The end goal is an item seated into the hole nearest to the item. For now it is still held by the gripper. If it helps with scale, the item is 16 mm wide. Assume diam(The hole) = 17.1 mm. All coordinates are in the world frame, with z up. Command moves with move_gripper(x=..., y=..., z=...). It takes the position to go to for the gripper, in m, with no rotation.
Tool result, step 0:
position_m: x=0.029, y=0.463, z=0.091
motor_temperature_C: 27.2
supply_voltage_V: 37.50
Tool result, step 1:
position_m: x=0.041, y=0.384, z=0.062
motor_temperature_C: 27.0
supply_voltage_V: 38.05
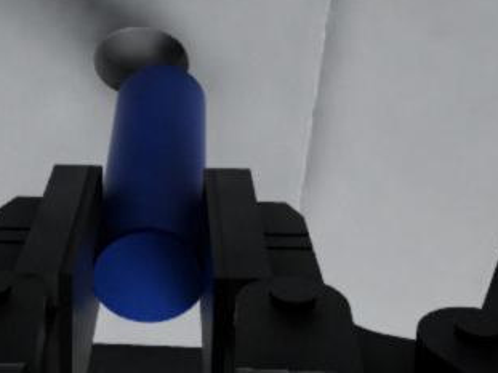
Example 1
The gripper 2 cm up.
move_gripper(x=0.041, y=0.384, z=0.082)

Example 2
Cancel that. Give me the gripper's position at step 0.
x=0.029, y=0.463, z=0.091

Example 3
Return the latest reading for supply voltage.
38.05 V
